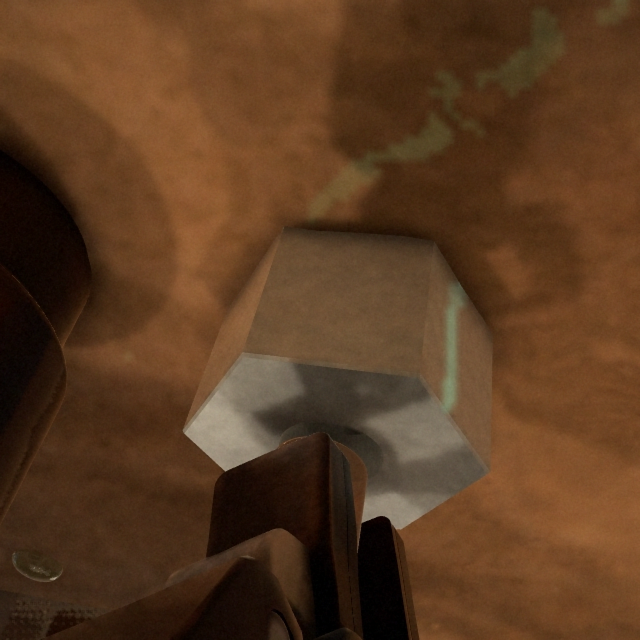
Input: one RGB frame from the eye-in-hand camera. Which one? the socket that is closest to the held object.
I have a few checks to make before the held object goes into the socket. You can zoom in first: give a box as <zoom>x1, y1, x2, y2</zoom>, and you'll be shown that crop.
<zoom>220, 380, 430, 590</zoom>
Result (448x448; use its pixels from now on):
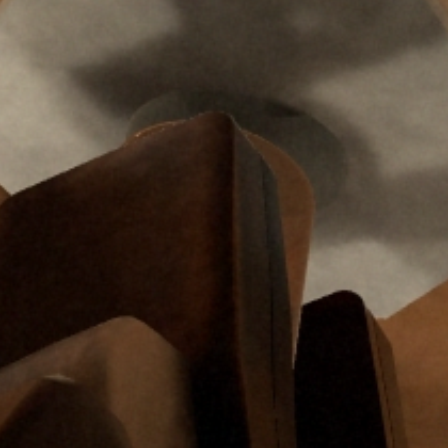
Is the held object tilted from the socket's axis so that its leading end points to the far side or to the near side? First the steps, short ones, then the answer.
If it were straight, the held object would be seen about 58° from end-on
It's seen about 52° from end-on
Its tail end leans 58 - 52 = 6° to the near side, so its leading end points to the far side
So: far side
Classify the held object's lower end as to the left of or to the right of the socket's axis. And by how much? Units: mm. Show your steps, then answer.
Leading end at [213, 184], socket at [237, 156]
Gap along the axis ≈ 2.3 mm
Pushed straight in, it lands at [217, 162]
Its miss has a component of 18.2 px left
Scale that way ≈ 11.32 px/mm
Offset = 18.2 / 11.32 = 1.6 mm
So: left, 1.6 mm
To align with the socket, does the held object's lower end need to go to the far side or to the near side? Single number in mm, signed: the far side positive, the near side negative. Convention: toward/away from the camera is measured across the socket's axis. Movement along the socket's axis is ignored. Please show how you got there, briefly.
Leading end at [213, 184], socket at [237, 156]
Gap along the axis ≈ 2.3 mm
Pushed straight in, it lands at [217, 162]
Its miss has a component of 10.3 px to the far side
Scale that way ≈ 6.24 px/mm
Offset = 10.3 / 6.24 = 1.7 mm
So: -1.7
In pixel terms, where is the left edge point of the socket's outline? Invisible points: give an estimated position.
[125, 133]
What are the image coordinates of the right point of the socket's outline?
[350, 180]
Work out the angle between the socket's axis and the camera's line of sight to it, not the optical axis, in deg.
57°
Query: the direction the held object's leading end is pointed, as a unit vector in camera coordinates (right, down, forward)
[0.18, -0.63, 0.75]
